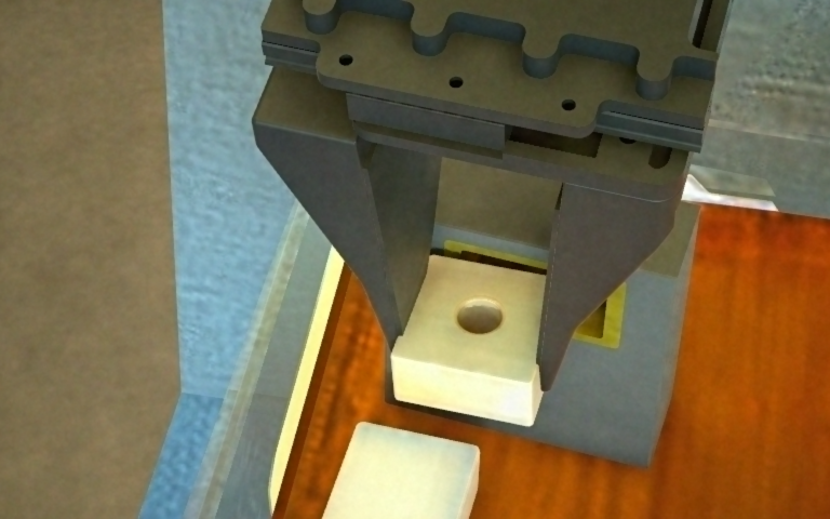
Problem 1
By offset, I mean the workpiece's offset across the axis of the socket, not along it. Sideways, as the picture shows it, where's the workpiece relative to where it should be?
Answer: Too far left
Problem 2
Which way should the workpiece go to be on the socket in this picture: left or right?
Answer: right
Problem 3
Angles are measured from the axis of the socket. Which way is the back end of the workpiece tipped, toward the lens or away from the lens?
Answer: Away from the lens
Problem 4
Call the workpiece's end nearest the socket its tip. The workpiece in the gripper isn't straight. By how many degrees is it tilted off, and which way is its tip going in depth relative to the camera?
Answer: 4°, tip toward the camera
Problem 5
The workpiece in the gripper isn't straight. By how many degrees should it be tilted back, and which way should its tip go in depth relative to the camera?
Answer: 4°, tip away from the camera
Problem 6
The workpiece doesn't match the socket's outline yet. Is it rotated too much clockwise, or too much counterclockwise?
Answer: It's rotated too much counterclockwise.
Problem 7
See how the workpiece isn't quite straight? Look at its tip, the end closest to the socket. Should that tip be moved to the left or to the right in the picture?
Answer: Right
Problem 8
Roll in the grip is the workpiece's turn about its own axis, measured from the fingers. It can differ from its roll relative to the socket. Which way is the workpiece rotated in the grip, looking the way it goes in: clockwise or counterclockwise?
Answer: counterclockwise
